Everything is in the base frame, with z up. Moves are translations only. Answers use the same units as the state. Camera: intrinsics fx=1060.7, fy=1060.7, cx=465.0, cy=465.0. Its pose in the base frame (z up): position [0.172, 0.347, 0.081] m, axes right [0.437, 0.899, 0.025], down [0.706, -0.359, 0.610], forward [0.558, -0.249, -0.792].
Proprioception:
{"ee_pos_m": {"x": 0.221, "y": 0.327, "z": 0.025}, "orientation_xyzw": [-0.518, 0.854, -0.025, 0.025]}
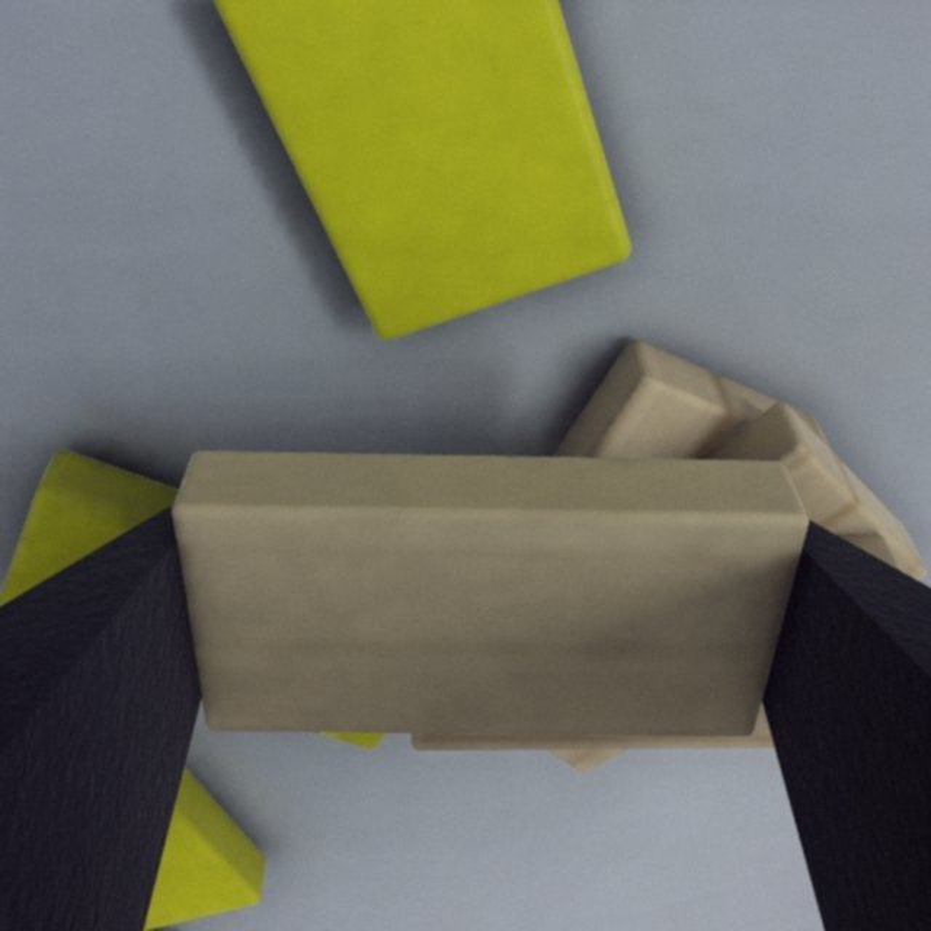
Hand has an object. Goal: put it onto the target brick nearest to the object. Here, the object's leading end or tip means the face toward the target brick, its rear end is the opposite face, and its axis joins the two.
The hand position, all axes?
{"x": 0.221, "y": 0.327, "z": 0.025}

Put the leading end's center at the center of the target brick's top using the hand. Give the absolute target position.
{"x": 0.241, "y": 0.333, "z": 0.022}

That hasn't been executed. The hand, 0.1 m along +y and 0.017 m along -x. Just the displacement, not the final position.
{"x": -0.017, "y": 0.100, "z": 0.000}
